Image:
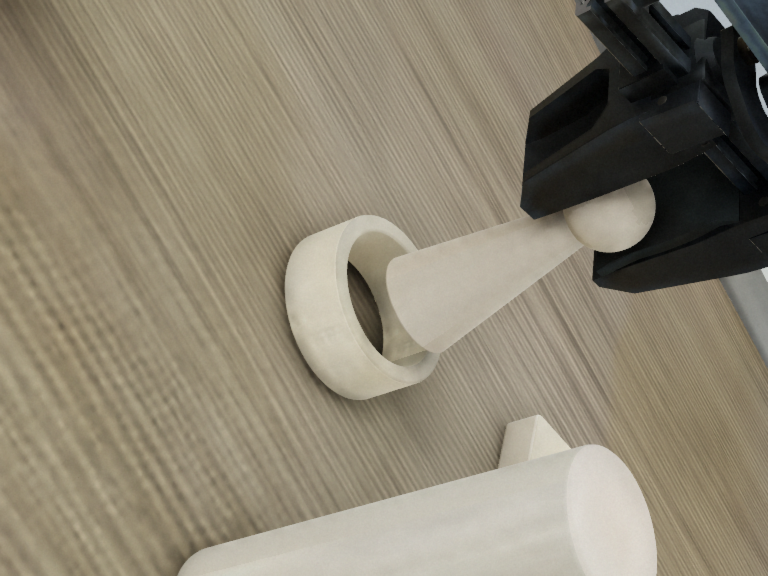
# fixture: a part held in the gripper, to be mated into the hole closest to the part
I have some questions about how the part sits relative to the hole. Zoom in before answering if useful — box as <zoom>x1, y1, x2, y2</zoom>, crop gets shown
<zoom>300, 110, 720, 530</zoom>
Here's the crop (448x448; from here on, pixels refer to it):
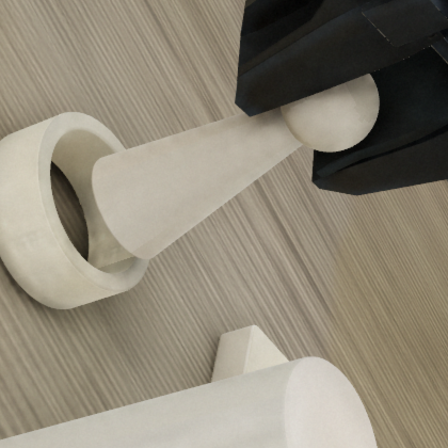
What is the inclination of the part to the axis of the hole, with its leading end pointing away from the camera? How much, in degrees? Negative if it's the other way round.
-5
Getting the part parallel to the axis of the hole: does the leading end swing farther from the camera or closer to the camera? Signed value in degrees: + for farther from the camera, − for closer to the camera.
5
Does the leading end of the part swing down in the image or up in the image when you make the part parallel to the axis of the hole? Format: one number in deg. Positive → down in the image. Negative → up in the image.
-7
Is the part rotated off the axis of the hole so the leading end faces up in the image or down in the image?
down
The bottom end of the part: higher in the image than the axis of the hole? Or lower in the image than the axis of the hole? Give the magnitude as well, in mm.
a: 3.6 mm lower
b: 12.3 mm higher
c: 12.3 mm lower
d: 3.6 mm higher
a
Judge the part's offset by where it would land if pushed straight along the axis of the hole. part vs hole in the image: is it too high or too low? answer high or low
low
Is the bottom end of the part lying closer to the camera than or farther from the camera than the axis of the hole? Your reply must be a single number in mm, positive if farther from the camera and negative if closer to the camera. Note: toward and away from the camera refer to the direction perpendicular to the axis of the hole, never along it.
0.4
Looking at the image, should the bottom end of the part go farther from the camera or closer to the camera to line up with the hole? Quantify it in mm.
0.4 mm closer
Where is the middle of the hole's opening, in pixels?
[98, 200]
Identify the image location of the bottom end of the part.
[124, 208]
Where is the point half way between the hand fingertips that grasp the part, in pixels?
[283, 107]
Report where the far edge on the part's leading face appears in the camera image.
[147, 201]
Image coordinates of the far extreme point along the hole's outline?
[135, 187]
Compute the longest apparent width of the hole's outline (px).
150
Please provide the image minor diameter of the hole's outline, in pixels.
80
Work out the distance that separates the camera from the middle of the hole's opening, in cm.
37.2 cm
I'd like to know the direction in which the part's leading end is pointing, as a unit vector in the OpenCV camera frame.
[-0.79, 0.42, 0.45]
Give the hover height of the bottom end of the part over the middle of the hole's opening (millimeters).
5.4
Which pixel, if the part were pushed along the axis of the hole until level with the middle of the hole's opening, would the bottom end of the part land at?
[104, 215]
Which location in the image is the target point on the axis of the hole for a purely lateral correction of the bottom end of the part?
[118, 193]
